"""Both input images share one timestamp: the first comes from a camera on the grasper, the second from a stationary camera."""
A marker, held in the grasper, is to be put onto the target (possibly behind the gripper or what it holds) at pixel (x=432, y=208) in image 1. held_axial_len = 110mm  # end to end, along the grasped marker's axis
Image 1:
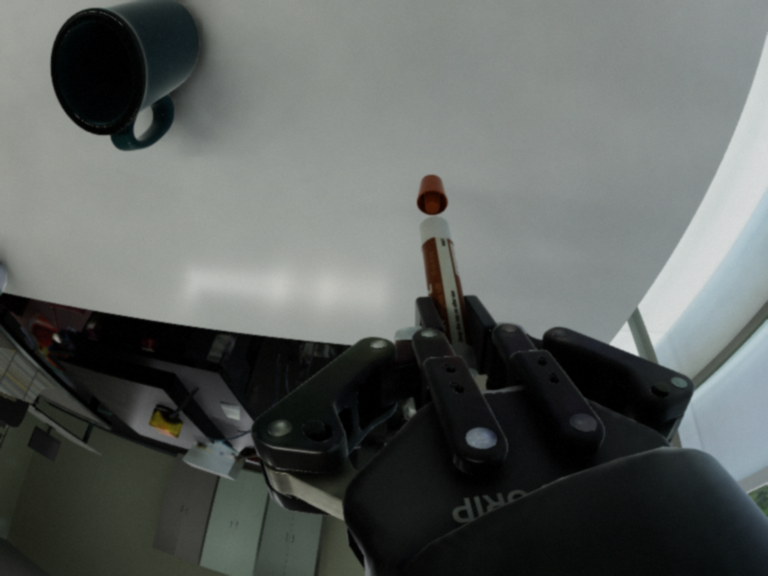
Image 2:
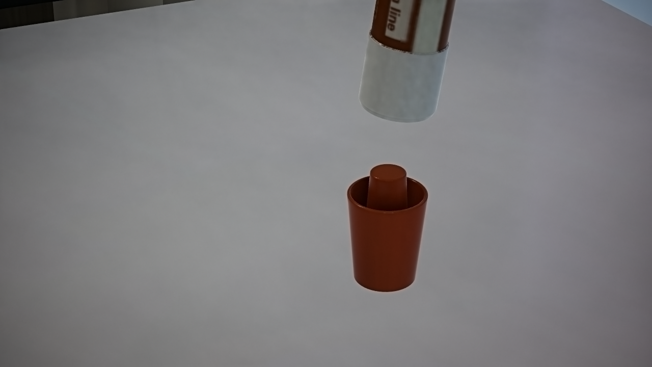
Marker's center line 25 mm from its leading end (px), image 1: [439, 259]
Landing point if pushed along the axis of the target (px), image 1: [433, 210]
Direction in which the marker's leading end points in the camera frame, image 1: [-0.02, -0.78, 0.63]
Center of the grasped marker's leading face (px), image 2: [396, 106]
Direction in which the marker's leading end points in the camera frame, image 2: [-0.13, 0.87, 0.47]
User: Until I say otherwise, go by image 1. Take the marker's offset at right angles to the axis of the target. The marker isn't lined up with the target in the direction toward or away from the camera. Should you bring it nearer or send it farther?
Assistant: Nearer
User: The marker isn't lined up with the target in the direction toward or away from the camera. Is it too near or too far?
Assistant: Too far
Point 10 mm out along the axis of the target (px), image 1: [432, 217]
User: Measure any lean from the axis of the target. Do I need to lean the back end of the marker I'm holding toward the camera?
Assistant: Yes.
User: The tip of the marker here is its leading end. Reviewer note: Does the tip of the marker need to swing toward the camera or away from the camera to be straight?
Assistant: The tip needs to swing 4° away from the camera.
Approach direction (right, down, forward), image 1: [0.09, -0.73, 0.68]
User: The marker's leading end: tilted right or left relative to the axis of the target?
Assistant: Left
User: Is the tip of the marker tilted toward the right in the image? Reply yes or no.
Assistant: no
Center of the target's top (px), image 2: [388, 171]
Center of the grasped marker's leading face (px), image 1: [434, 227]
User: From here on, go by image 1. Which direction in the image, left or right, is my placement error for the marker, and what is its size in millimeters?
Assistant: Right, 1 mm
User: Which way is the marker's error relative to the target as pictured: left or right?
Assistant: Right
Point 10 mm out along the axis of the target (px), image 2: [389, 132]
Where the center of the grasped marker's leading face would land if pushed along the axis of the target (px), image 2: [394, 173]
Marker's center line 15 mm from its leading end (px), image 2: [407, 44]
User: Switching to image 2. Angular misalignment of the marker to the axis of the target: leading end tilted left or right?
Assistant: Left
